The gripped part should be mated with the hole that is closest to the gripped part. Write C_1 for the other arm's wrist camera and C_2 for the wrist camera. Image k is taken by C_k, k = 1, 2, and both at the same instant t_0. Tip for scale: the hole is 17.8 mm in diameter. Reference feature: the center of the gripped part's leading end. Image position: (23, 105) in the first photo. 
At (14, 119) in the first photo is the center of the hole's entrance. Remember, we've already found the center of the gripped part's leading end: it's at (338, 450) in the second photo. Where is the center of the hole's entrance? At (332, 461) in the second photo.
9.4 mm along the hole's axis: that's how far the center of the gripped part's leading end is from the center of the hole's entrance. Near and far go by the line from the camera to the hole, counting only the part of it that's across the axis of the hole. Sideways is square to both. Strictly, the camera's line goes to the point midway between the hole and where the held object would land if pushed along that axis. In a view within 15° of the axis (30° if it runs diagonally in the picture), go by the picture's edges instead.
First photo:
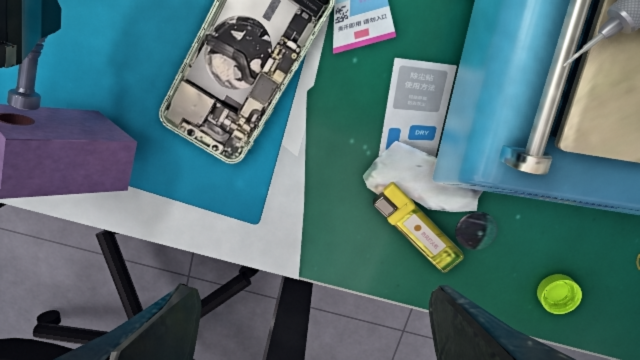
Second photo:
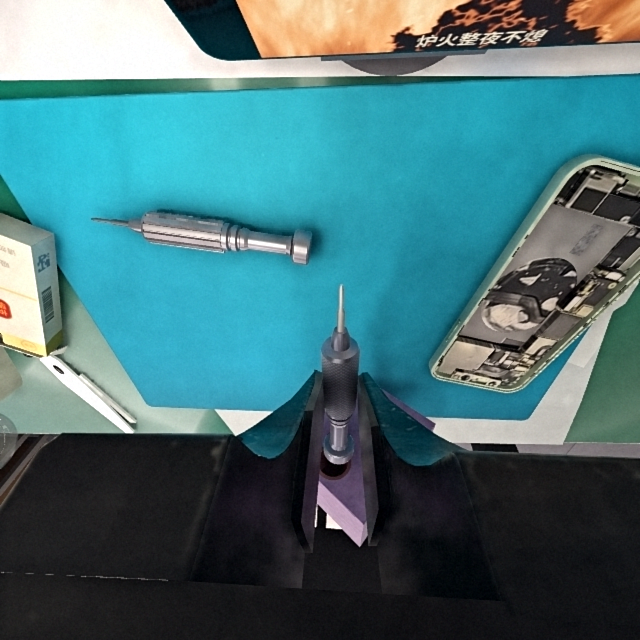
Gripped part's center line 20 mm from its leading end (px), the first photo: (27, 74)
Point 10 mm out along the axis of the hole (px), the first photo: (16, 103)
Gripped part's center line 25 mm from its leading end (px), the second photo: (339, 426)
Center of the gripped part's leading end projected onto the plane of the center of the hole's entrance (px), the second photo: (338, 458)
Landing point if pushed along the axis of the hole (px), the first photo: (21, 120)
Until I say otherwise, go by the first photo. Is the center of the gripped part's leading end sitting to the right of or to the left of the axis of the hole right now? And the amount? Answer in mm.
Right, 3.8 mm
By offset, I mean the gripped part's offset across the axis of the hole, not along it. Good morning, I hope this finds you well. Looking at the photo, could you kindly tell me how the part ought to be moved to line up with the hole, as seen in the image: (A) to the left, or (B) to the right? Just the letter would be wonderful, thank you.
A
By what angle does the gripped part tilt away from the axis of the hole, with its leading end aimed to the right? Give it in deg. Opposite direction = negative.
-0.1
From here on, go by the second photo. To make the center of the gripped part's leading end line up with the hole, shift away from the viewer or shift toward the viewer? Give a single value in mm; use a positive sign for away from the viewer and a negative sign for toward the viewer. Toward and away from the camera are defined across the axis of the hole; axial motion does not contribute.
-2.0
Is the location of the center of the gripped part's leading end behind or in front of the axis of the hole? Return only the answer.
Behind
